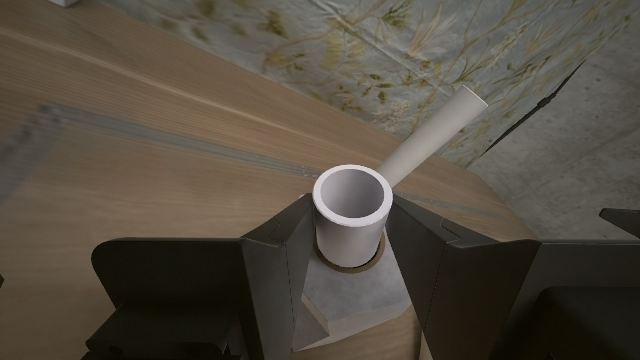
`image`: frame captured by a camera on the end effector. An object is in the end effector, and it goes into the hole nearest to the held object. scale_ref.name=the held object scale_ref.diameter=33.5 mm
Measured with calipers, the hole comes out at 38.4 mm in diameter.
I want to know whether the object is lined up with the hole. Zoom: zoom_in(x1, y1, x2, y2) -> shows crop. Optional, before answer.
zoom_in(250, 150, 430, 330)
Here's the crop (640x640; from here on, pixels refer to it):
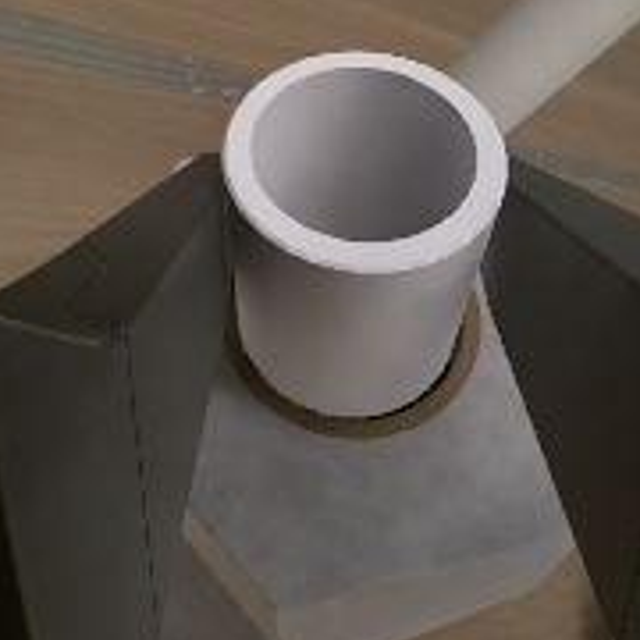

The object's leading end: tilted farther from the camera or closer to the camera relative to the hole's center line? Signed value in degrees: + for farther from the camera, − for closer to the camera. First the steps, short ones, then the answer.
If it were straight, the object would be seen about 28° from end-on
It's seen about 28° from end-on
Its rear end leans 28 - 28 = 0°
=> 0

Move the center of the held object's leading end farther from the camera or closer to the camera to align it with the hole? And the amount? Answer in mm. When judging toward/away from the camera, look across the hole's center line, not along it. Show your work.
Leading end at (345, 311), hole at (348, 307)
Gap along the axis ≈ 9.5 mm
Pushed straight in, it lands at (343, 338)
Its miss has a component of 31.3 px closer to the camera
Scale that way ≈ 5.47 px/mm
Offset = 31.3 / 5.47 = 5.7 mm
=> 5.7 mm farther

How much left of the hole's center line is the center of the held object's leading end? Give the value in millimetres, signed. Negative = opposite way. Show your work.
Leading end at (345, 311), hole at (348, 307)
Gap along the axis ≈ 9.5 mm
Pushed straight in, it lands at (343, 338)
Its miss has a component of 3.2 px left
Scale that way ≈ 5.99 px/mm
Offset = 3.2 / 5.99 = 0.5 mm
=> 0.5
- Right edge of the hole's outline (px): (464, 319)
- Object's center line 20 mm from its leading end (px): (352, 241)
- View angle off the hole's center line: 28°
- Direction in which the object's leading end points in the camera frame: [0.04, 0.67, 0.74]
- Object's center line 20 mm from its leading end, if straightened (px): (349, 241)
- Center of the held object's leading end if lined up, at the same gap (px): (350, 279)
